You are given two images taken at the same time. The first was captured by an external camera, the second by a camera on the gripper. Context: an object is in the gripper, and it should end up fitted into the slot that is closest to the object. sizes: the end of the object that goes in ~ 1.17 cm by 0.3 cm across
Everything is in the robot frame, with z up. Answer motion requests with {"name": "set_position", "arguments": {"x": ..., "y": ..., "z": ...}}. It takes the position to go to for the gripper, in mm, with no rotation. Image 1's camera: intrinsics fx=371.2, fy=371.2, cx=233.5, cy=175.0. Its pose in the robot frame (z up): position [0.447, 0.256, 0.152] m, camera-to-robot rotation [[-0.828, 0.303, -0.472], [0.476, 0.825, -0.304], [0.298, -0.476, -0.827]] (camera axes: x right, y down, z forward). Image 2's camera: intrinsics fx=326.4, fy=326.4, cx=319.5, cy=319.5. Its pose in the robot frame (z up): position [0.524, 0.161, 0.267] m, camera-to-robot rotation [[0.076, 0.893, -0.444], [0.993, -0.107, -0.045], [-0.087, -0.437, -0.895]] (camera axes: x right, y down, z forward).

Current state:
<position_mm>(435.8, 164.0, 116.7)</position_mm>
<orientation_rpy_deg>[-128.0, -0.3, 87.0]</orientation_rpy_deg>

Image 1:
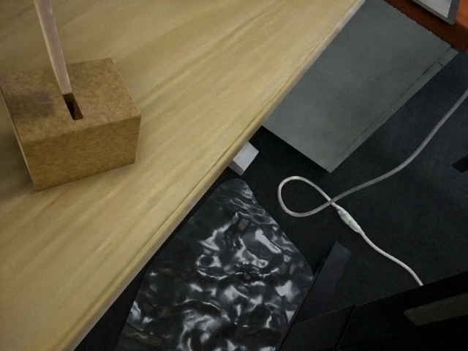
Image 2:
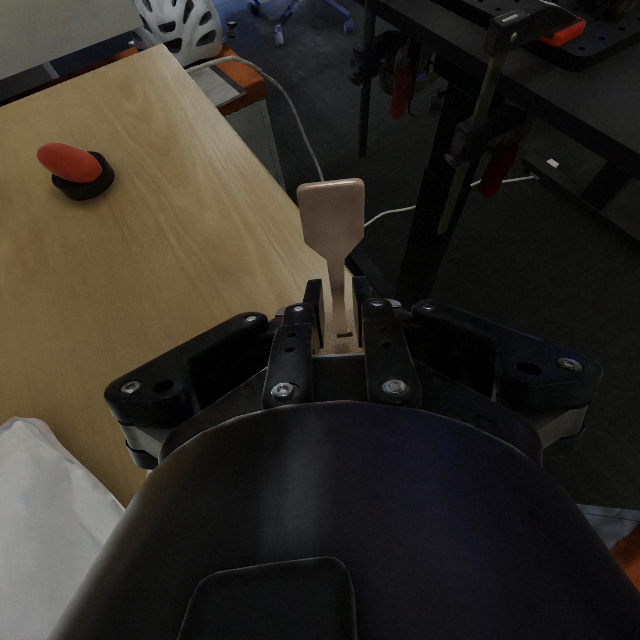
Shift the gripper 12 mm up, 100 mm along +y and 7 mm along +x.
{"name": "set_position", "arguments": {"x": 442.8, "y": 264.0, "z": 128.7}}
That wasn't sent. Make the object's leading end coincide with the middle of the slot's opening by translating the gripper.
{"name": "set_position", "arguments": {"x": 434.2, "y": 166.9, "z": 107.6}}
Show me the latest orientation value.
[-128.0, -0.3, 87.0]
